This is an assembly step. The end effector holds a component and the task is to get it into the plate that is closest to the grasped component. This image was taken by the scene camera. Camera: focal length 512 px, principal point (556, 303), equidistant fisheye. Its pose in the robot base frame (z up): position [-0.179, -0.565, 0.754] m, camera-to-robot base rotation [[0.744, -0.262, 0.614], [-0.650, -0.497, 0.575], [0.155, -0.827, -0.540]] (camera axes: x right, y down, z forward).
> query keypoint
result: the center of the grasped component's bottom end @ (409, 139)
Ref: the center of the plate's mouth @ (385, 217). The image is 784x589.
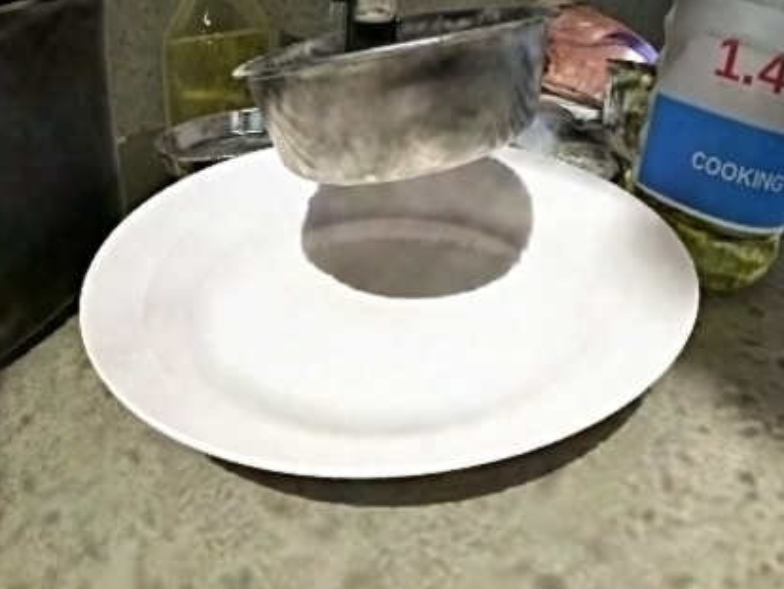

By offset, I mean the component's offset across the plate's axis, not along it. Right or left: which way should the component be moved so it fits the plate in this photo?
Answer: left

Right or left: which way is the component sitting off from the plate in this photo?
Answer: right

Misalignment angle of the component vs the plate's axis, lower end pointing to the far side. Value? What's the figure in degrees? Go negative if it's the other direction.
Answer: 0

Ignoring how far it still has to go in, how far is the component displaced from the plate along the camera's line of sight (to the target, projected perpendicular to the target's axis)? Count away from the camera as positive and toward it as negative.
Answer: +7.1 mm

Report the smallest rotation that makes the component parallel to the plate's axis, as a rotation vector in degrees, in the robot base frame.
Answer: [5, 12, 0]

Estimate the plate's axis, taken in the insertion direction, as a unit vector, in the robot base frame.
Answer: [0.00, 0.00, -1.00]

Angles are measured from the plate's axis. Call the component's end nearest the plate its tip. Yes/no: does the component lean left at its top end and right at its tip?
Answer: yes

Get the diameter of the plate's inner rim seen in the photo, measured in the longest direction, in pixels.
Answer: 603 px

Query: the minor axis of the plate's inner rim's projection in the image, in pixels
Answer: 325 px

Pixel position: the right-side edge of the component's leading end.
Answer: (526, 119)

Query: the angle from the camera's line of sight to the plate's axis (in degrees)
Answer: 65 deg

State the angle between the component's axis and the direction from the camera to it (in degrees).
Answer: 74 deg

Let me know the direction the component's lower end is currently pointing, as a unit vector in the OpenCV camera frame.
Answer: [0.05, 0.80, 0.60]

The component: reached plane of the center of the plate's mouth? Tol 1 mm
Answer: no

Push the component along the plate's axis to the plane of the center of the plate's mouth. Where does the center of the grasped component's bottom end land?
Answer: (406, 209)
